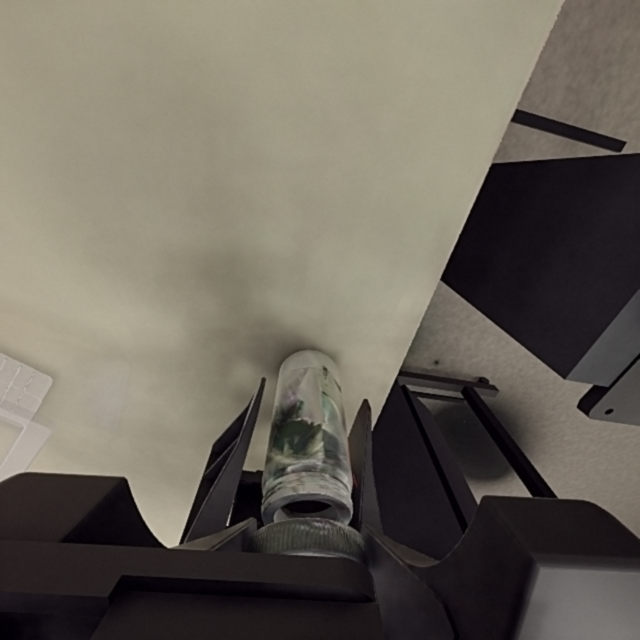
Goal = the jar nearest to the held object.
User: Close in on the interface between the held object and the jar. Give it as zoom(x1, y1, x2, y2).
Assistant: zoom(200, 430, 410, 640)
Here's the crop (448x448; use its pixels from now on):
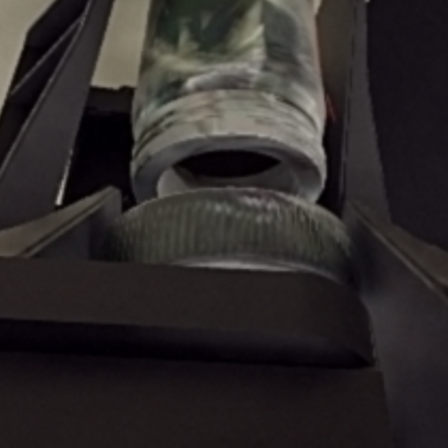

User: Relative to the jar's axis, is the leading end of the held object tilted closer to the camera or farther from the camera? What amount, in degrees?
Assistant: Closer, 1.0°

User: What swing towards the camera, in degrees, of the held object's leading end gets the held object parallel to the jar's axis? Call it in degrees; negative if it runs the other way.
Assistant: -1.0

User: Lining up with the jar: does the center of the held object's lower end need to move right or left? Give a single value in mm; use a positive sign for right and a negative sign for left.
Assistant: 0

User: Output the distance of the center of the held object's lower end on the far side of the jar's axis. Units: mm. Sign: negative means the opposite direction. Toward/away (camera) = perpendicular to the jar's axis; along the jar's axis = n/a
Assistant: -6

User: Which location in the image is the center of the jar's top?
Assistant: (228, 189)

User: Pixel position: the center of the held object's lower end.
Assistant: (227, 250)

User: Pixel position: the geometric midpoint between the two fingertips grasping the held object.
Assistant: (226, 211)

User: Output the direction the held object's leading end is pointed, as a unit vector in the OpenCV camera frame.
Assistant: [-0.02, -0.49, 0.87]

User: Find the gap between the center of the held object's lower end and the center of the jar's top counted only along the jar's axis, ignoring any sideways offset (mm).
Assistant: 14 mm

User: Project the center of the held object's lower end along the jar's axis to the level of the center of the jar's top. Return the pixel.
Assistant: (228, 175)

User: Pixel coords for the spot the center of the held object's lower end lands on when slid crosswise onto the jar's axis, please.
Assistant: (227, 264)
